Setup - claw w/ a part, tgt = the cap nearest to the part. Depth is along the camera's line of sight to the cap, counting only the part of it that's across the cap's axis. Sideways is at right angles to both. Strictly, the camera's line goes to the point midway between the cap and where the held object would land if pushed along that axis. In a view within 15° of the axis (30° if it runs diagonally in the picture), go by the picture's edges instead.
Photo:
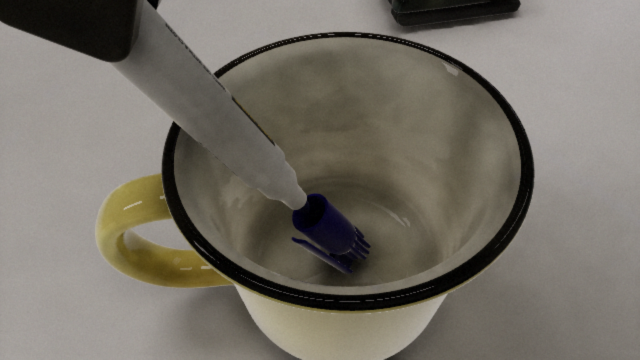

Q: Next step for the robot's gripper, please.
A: Swing the part's back end 3.6° down in the image, pivoting on its leading end. Then push it straight in.
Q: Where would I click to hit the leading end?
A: [308, 211]
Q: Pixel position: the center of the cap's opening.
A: [309, 211]
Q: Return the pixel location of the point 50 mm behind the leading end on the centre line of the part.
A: [218, 122]
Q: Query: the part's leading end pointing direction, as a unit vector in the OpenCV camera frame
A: [0.45, 0.53, 0.72]
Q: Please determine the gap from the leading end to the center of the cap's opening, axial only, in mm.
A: 0.8 mm
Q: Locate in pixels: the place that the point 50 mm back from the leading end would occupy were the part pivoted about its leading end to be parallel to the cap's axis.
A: [208, 129]
